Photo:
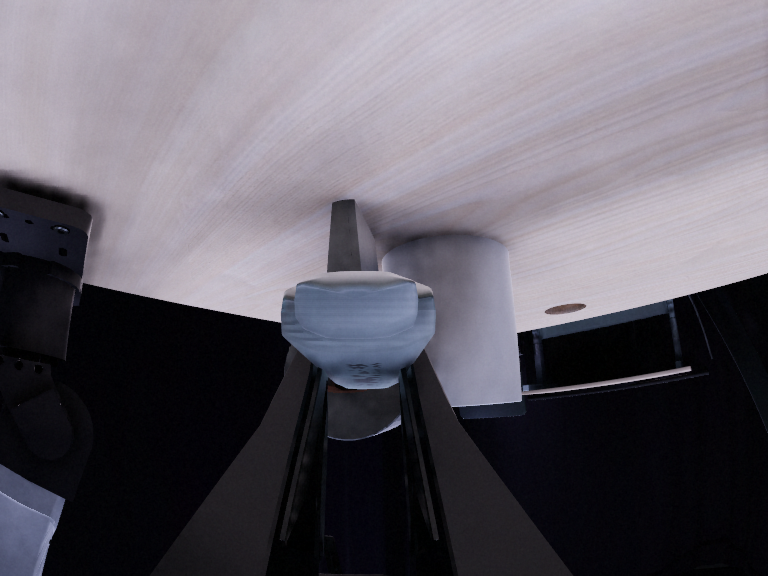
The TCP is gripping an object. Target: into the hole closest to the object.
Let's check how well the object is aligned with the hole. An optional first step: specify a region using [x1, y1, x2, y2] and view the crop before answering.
[170, 180, 510, 520]
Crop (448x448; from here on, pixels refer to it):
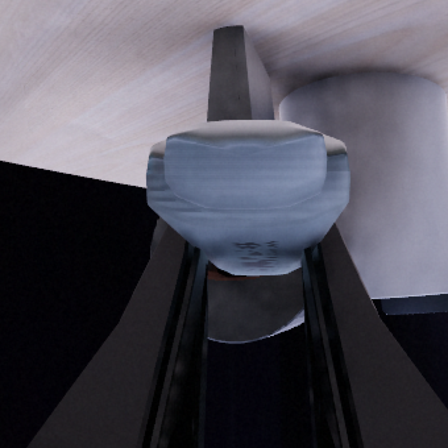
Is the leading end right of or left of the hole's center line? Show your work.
Leading end at (259, 251), hole at (231, 253)
Gap along the axis ≈ 20.1 mm
Pushed straight in, it lands at (274, 257)
Its miss has a component of 42.6 px right
Scale that way ≈ 3.18 px/mm
Offset = 42.6 / 3.18 = 13.4 mm
Final answer: right
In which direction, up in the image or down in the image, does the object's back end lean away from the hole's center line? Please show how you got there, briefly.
Leading end at (259, 251)
50 mm back along its center line: (253, 213)
If it were straight, that would be at (194, 225)
The difference has a component of 12.1 px up in the image
At about 5.78 px/mm, that's 12.1 / 5.78 = 2.1 mm
Its back end leans asin(2.1 / 50) = 2° that way, so its leading end points down in the image
Final answer: up
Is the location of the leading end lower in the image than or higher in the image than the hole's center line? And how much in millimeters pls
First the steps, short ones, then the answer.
Leading end at (259, 251), hole at (231, 253)
Gap along the axis ≈ 20.1 mm
Pushed straight in, it lands at (274, 257)
Its miss has a component of 4.0 px down in the image
Scale that way ≈ 3.24 px/mm
Offset = 4.0 / 3.24 = 1.2 mm
Final answer: lower, 1.2 mm
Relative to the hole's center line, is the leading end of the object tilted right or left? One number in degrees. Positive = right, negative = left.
-12
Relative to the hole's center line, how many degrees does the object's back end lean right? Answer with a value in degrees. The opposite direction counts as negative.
12
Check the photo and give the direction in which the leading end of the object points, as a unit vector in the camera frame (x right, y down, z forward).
[-0.02, 0.34, 0.94]
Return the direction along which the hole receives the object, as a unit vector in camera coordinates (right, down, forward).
[0.18, 0.29, 0.94]
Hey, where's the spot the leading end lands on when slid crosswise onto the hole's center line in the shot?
(211, 246)
